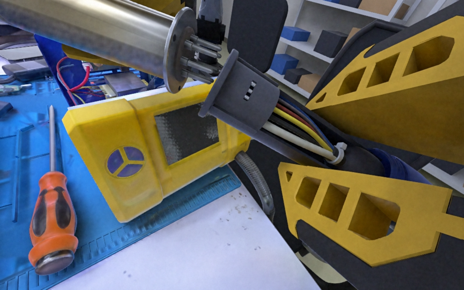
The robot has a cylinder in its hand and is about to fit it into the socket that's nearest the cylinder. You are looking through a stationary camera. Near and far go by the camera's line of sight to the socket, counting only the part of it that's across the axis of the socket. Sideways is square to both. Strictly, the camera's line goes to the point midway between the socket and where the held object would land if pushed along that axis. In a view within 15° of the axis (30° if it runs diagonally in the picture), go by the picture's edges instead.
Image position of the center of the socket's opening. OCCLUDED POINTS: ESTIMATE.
(214, 83)

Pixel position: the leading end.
(216, 67)

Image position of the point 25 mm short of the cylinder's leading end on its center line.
(150, 43)

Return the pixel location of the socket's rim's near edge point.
(214, 84)

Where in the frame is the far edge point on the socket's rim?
(214, 82)

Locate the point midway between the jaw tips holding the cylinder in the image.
(55, 24)

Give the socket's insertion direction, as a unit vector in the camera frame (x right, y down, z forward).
[0.86, 0.45, 0.24]

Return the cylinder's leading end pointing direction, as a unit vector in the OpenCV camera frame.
[0.95, 0.32, 0.06]

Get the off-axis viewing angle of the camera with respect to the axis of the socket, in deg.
89.9

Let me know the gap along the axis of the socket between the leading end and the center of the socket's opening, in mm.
2

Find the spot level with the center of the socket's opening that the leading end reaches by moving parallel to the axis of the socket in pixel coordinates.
(221, 70)

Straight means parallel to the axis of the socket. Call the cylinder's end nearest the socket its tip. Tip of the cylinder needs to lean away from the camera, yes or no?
Yes

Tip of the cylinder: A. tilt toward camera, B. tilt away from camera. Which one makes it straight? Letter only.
B

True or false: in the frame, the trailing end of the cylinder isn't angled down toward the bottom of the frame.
False

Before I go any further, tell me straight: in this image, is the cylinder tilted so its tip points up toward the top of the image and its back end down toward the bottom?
Yes
